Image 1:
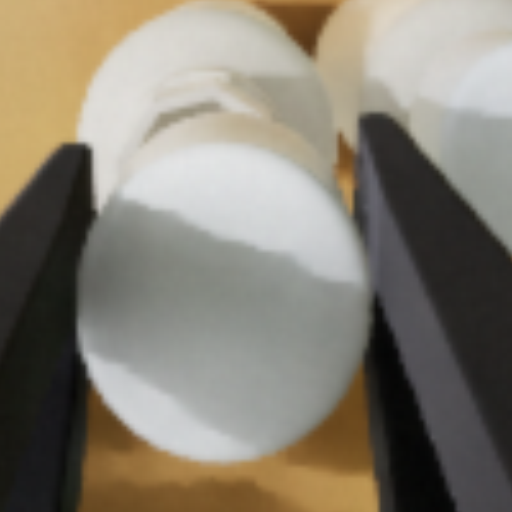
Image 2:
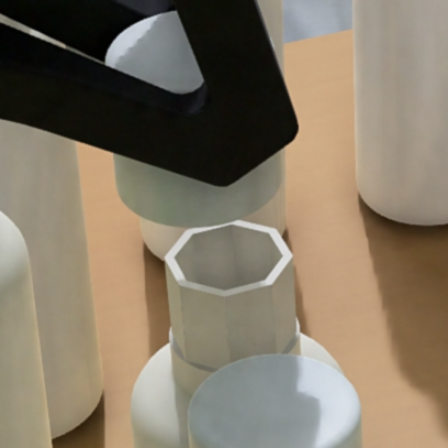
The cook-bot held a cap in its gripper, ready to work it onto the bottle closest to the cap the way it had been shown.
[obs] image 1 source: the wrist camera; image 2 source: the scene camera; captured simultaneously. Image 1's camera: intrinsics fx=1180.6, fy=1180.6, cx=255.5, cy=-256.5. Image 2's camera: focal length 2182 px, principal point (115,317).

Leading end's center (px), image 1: (226,241)
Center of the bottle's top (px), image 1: (202,175)
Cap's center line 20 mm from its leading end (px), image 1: (224,292)
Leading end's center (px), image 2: (199,180)
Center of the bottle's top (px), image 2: (228,256)
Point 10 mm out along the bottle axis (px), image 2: (224,204)
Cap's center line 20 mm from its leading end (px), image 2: (190,66)
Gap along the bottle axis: 17 mm
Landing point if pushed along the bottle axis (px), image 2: (207,270)
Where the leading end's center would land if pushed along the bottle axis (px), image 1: (227,208)

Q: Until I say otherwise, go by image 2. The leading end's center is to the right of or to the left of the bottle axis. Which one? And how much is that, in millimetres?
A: Left, 4 mm

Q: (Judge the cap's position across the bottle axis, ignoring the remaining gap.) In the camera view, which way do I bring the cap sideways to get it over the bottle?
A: To the right

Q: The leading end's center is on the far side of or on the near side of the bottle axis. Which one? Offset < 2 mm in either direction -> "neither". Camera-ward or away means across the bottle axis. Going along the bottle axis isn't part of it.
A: Near side

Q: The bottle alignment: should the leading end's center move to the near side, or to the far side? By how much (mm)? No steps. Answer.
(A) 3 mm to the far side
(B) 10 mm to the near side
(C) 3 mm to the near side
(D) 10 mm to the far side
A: A

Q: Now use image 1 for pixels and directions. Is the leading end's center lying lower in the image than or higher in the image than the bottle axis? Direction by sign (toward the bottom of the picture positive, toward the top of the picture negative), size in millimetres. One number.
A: 4

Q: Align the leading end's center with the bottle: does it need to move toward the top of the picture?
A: Yes
